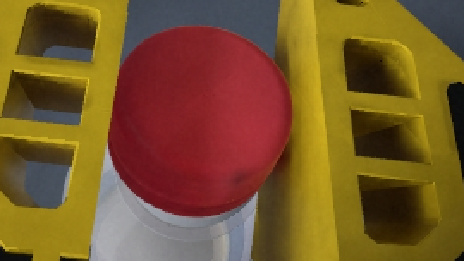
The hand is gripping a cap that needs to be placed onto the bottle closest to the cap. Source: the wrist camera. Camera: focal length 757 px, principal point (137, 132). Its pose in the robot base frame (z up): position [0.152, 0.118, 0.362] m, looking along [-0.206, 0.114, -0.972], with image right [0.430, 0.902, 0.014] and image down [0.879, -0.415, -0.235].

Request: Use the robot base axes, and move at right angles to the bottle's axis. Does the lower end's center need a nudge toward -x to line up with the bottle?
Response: no
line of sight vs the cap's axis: 29°
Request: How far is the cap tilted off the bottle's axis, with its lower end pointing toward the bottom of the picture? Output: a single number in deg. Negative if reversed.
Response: 15
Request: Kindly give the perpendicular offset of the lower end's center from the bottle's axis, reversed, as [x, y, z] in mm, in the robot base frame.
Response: [1.1, 1.4, 0.0]
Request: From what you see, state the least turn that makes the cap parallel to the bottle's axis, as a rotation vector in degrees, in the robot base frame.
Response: [11, 11, 0]
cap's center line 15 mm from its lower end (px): (204, 99)
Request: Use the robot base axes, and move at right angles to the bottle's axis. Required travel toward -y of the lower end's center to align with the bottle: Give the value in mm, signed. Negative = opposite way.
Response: -1.4
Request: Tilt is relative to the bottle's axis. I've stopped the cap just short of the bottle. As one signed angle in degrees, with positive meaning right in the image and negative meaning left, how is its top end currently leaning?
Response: 5°
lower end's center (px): (190, 140)
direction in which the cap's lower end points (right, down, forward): [-0.10, 0.48, 0.87]
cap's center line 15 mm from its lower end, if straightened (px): (197, 120)
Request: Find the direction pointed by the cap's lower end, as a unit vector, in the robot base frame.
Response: [0.20, -0.19, -0.96]
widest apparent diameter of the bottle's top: 146 px
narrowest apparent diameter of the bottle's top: 140 px
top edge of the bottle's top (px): (195, 79)
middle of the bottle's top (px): (196, 149)
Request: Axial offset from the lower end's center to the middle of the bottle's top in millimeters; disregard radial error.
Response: Can't tell exactly from nearly end-on: about 0 to 16 mm. A look from the side would settle it.
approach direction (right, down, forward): [-0.01, 0.23, 0.97]
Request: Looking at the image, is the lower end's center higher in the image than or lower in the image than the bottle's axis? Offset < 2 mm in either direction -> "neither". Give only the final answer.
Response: neither
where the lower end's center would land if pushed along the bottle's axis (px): (187, 147)
